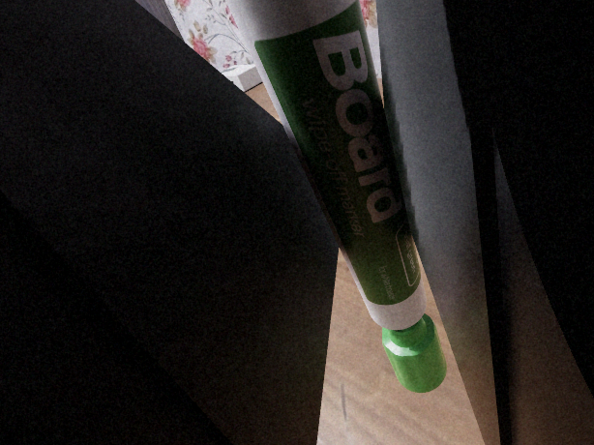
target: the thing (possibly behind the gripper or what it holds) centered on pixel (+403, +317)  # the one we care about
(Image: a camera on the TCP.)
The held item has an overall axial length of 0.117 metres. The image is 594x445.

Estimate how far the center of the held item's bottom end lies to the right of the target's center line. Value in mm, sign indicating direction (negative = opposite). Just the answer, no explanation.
-0.1
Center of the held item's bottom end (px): (397, 302)
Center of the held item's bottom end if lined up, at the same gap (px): (399, 308)
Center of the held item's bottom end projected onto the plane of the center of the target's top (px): (400, 312)
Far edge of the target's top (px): (397, 303)
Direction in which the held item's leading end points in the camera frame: [0.27, 0.71, 0.65]
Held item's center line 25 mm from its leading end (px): (379, 250)
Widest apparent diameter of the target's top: 36 px
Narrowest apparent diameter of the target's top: 31 px
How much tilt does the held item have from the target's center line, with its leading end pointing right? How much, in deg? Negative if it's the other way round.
-1
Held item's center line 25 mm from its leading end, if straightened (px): (375, 241)
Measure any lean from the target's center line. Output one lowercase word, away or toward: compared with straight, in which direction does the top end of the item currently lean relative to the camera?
toward
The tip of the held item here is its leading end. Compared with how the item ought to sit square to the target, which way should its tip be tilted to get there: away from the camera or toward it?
Toward it
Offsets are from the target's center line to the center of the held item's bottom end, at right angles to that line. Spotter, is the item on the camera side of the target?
No
